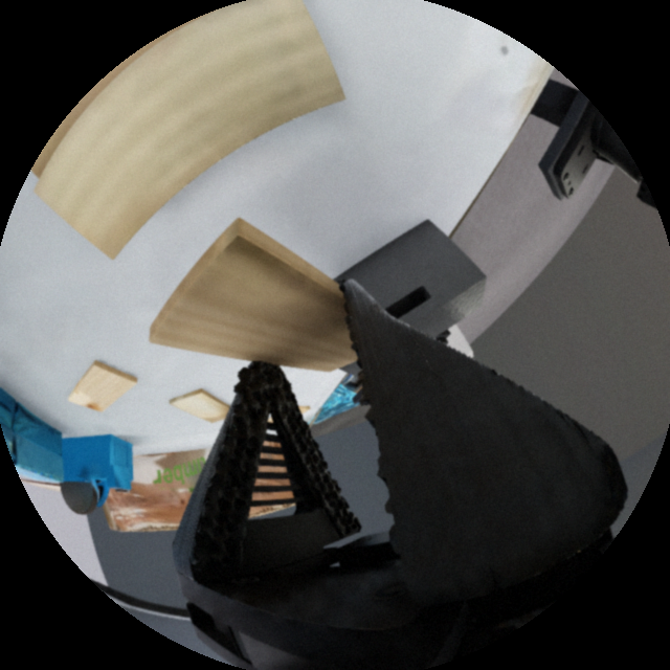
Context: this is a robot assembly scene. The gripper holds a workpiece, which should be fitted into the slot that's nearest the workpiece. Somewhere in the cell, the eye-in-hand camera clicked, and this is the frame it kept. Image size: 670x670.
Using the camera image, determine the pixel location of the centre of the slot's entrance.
(391, 313)

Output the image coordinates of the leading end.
(363, 352)

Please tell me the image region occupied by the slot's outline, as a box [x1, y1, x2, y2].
[351, 285, 431, 343]

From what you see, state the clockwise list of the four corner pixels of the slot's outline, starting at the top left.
(351, 330), (422, 285), (431, 297), (358, 343)

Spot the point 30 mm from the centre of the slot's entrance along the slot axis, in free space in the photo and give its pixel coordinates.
(375, 289)

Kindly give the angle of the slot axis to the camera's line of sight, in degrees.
28 degrees

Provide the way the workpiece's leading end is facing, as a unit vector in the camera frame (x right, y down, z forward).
[0.52, 0.20, 0.83]

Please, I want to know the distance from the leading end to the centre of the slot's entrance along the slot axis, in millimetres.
9 mm

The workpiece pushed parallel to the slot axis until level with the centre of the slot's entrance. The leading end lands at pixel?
(368, 356)

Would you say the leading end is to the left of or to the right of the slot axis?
Left

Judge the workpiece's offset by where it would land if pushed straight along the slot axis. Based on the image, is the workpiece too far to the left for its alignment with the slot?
Yes

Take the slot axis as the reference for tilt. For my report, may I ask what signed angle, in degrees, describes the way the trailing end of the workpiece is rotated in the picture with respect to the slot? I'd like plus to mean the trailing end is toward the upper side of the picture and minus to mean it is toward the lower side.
-7°

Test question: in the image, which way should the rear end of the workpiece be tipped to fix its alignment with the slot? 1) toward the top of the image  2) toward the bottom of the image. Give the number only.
1

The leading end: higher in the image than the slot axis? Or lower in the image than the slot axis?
Lower

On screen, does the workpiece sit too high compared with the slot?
No

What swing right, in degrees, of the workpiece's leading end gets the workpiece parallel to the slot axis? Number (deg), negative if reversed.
-5

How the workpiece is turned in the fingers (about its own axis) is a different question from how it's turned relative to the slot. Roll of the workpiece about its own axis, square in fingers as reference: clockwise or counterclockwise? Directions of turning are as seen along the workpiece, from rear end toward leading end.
Clockwise

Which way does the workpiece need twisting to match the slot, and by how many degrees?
Counterclockwise, 10°

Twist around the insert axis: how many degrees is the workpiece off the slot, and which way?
10°, clockwise
